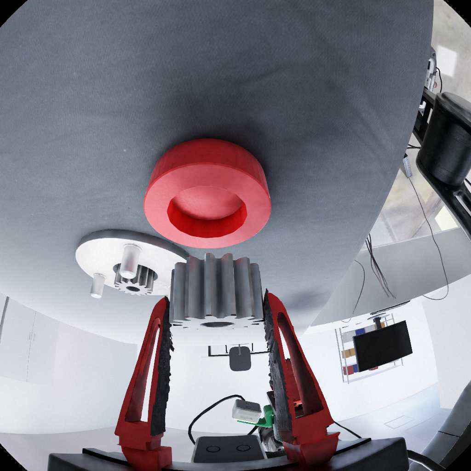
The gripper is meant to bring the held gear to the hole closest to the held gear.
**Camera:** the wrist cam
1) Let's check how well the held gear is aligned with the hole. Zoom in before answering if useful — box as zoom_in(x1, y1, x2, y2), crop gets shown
zoom_in(80, 160, 290, 370)
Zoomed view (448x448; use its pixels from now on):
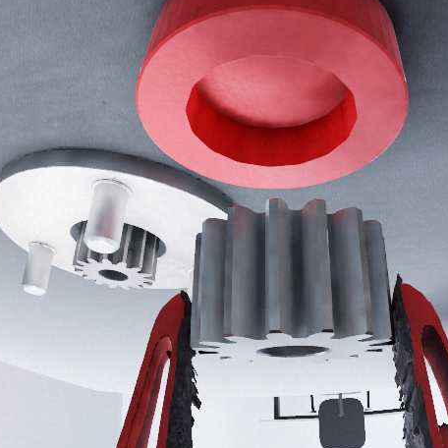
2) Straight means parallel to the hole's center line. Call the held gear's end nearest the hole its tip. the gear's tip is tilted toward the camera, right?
yes
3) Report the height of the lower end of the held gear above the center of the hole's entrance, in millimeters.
34 mm
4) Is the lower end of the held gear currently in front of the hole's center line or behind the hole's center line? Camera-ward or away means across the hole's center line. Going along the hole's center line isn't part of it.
Behind
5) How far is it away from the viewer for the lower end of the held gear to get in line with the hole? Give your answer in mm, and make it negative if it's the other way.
-2
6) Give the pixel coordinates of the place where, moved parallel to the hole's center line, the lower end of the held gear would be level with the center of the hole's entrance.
(289, 123)
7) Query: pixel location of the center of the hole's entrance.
(271, 118)
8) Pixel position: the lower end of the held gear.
(290, 240)
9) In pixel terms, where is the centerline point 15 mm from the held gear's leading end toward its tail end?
(291, 304)
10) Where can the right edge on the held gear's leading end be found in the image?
(382, 239)
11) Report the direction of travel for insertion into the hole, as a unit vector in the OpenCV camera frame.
[-0.05, -0.82, 0.57]
